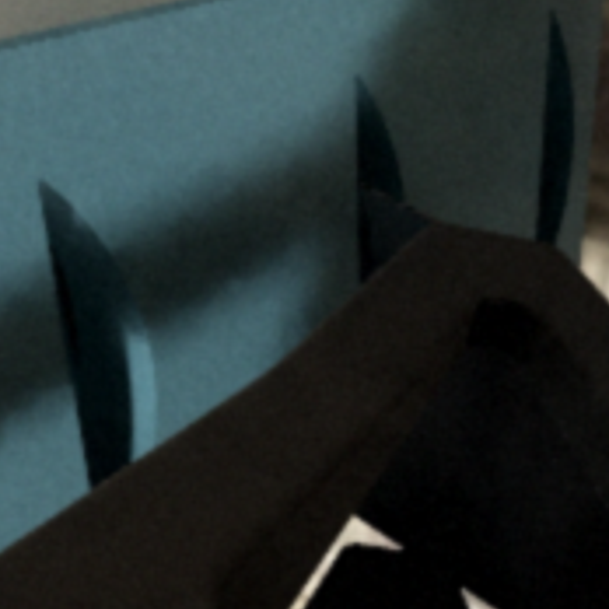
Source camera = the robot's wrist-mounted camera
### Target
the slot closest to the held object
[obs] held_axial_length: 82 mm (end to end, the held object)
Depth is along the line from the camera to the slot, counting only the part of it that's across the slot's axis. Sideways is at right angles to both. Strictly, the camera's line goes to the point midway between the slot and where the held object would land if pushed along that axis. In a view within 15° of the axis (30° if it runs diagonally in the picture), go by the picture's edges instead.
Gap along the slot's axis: 5.6 mm
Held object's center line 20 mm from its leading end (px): [487, 417]
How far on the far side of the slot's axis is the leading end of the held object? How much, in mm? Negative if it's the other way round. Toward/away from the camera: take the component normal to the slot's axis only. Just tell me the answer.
-4.3
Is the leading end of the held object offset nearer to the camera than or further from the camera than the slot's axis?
Nearer
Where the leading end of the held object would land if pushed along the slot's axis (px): [325, 326]
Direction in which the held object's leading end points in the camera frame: [-0.82, -0.39, 0.42]
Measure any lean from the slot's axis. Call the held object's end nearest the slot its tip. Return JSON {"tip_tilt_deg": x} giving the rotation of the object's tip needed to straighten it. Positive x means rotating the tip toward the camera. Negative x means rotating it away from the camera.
{"tip_tilt_deg": -12}
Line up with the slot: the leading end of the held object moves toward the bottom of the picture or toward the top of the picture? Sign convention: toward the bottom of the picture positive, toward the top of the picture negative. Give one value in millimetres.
-12.4
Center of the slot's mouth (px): [383, 251]
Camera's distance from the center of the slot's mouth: 13.6 cm
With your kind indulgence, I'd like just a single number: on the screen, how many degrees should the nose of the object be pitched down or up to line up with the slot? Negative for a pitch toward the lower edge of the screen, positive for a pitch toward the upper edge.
-2°
